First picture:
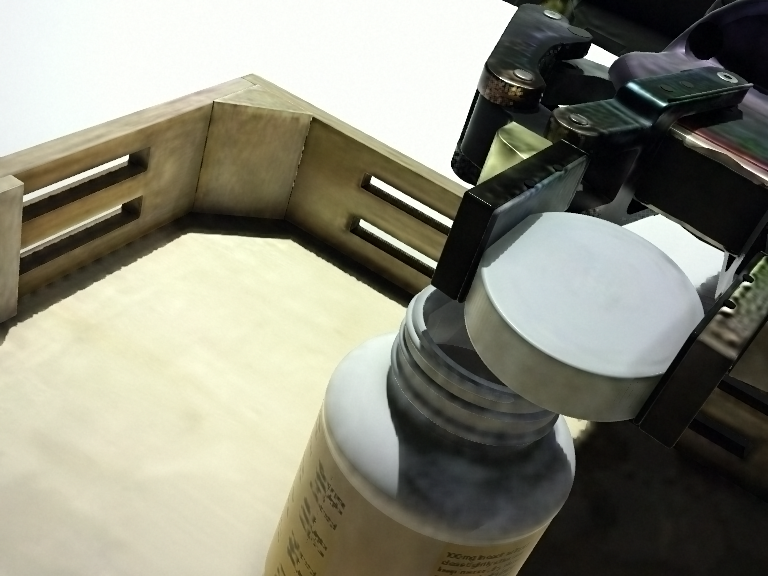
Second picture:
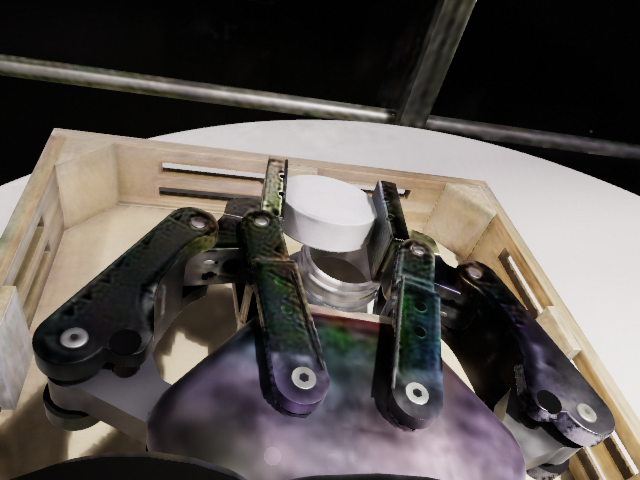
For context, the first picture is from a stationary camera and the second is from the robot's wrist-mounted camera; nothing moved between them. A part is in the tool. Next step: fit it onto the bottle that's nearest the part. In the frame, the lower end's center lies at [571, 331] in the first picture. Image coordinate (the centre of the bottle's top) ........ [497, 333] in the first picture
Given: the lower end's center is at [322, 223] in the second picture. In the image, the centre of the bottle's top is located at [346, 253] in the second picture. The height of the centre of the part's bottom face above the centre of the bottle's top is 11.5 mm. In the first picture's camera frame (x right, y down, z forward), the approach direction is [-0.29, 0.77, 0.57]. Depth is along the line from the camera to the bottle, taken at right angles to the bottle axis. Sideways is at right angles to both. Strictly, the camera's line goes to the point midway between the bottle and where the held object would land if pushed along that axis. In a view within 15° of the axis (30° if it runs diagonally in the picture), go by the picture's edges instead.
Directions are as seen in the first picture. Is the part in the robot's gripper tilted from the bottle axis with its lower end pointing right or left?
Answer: Right
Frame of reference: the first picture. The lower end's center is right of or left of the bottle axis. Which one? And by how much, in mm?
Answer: 12.0 mm right
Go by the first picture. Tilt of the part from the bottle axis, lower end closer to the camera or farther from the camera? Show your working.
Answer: Lower end at [571, 331]
10 mm back along its center line: [590, 293]
If it were straight, that would be at [595, 288]
The difference has a component of 5.4 px closer to the camera
At about 2.79 px/mm, that's 5.4 / 2.79 = 1.9 mm
Its back end leans asin(1.9 / 10) = 11° that way, so its lower end points farther from the camera
Final answer: Farther
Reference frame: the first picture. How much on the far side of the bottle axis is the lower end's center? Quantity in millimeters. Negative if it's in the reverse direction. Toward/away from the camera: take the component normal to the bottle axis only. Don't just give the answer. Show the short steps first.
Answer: The first picture: lower end at [571, 331], bottle at [497, 333]
The second picture: lower end at [322, 223], bottle at [346, 253]
Let g be the gap along the axis, d the offset away from the first picture's camera, and s the offset to the right in the first picture
s ≈ 12.0 mm
In the first picture it looks 6.2 mm out along the axis: 0.83 g + 0.56 d - 0.02 s = 6.2
In the second picture it looks 7.6 mm out along the axis: 0.75 g - 0.57 d - 0.33 s = 7.6
Solving: g = 11.4 mm, d = -5.3 mm
Final answer: -5.3
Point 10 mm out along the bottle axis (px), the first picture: [516, 294]
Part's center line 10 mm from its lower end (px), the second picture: [328, 201]
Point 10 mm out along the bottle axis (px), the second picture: [353, 236]
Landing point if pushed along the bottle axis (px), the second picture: [315, 244]
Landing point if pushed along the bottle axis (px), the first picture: [546, 376]
